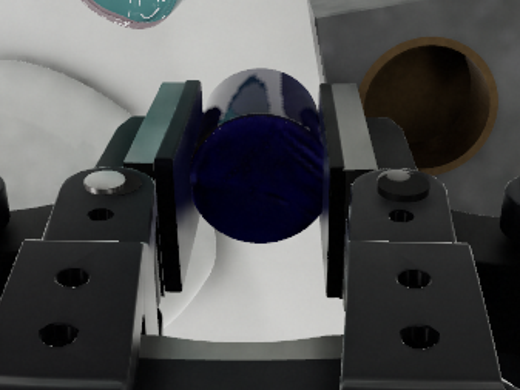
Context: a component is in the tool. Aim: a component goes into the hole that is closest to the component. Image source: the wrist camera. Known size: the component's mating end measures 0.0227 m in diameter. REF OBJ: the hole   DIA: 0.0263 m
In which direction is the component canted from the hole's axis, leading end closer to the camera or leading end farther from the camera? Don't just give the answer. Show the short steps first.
If it were straight, the component would be seen about 18° from end-on
It's seen about 21° from end-on
Its back end leans 21 - 18 = 3° farther from the camera, so its leading end points closer to the camera
Answer: closer

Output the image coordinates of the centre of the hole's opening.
(427, 108)

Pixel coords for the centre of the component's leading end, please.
(260, 123)

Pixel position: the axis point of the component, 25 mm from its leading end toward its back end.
(260, 177)

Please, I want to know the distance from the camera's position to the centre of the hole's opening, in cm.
16.3 cm

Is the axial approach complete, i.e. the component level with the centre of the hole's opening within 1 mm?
no

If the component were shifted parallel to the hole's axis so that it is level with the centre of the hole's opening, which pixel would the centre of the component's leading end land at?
(260, 110)
